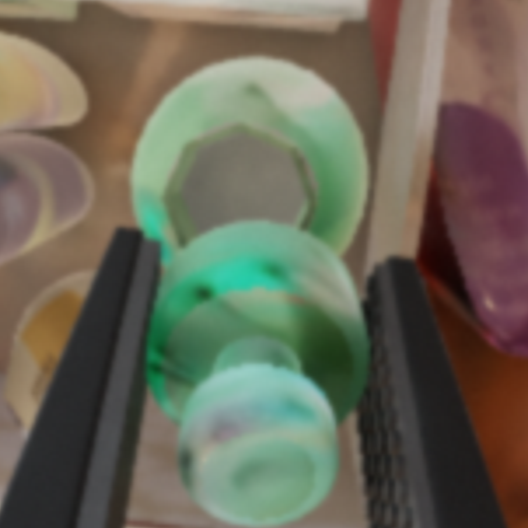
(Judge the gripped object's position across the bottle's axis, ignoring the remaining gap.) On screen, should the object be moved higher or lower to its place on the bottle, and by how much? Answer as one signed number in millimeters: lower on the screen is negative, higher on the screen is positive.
+17 mm
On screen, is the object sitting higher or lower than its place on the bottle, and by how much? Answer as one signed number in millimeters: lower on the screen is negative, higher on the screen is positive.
-17 mm
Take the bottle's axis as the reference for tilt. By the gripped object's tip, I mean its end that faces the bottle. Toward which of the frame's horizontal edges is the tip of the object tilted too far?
Toward the top edge
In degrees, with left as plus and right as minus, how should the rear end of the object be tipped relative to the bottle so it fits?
+2°
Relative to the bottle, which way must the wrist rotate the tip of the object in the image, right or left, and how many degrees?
Right, 2 degrees
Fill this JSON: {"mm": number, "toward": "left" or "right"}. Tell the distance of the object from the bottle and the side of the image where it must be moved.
{"mm": 4, "toward": "left"}
